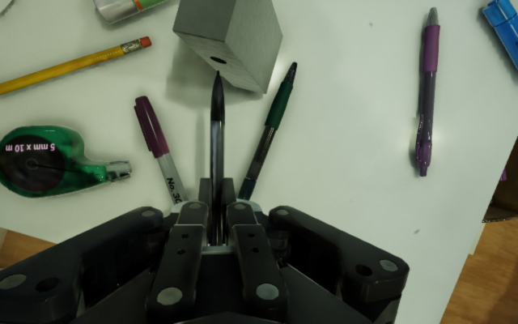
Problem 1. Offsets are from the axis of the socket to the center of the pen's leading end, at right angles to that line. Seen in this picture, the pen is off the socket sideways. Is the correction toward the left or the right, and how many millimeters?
Toward the left, 1.5 mm
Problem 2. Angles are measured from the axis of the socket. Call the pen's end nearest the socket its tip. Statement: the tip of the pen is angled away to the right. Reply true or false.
false
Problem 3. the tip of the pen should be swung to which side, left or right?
right
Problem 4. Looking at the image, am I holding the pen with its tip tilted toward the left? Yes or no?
Yes
